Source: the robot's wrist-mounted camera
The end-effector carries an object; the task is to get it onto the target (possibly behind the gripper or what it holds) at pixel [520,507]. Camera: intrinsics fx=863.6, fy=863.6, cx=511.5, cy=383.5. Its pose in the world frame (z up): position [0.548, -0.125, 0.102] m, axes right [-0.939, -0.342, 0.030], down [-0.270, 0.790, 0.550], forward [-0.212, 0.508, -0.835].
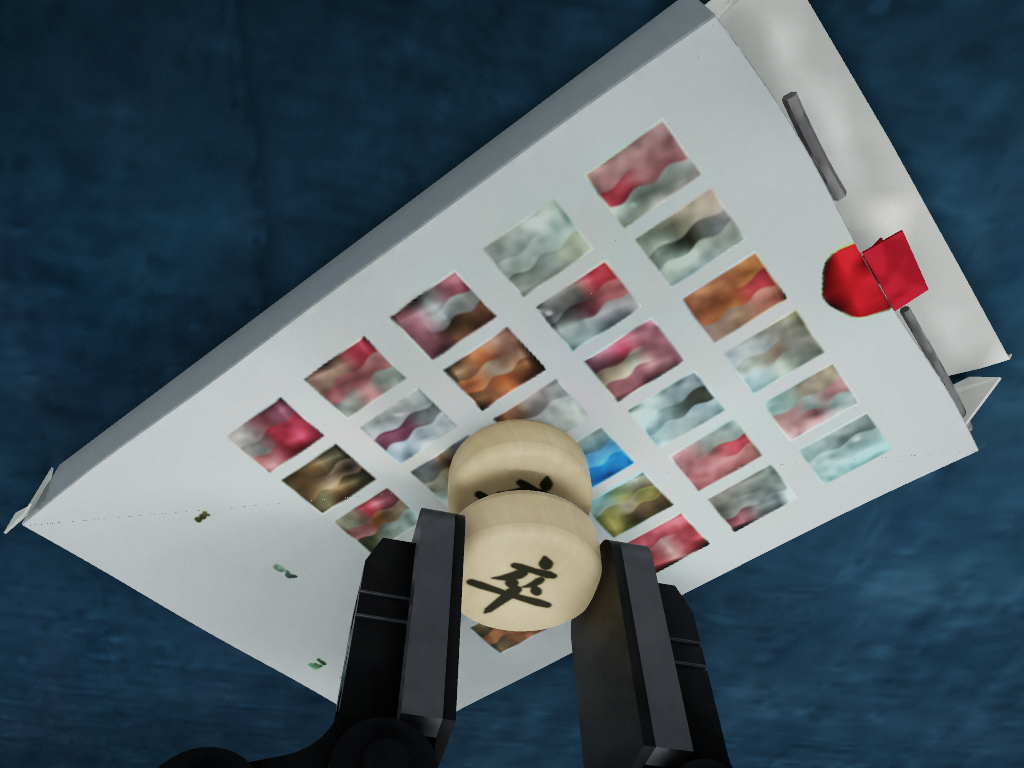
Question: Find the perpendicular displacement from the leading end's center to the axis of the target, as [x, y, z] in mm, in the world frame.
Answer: [0.1, -0.5, 0.0]
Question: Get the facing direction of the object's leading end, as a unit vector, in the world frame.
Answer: [0.01, -0.09, -1.00]
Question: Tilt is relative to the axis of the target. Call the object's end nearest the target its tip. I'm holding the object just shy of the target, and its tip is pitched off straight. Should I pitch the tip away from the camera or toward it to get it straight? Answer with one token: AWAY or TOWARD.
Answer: AWAY
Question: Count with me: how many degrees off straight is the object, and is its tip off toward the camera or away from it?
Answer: 5 degrees, toward the camera.
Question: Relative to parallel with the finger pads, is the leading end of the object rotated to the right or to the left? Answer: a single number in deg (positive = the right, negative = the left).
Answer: 0
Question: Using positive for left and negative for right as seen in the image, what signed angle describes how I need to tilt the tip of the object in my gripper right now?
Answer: 2°
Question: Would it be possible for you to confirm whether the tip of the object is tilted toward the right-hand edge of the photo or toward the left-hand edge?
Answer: It is tilted toward the right-hand edge.
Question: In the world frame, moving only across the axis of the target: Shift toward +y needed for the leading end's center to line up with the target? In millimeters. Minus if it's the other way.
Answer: -0.5
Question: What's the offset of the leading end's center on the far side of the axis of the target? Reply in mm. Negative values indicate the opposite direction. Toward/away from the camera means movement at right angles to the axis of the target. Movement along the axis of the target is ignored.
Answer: +0.5
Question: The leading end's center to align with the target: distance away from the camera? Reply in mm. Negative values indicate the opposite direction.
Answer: -0.5
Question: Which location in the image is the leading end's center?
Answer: (521, 539)
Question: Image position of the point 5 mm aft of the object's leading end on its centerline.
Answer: (522, 562)
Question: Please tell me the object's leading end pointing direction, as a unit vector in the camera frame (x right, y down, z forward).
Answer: [-0.01, -0.62, 0.78]
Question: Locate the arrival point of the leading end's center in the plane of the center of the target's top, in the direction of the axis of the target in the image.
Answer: (519, 509)
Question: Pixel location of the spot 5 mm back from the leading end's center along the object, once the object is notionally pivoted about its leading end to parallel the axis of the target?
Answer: (522, 560)
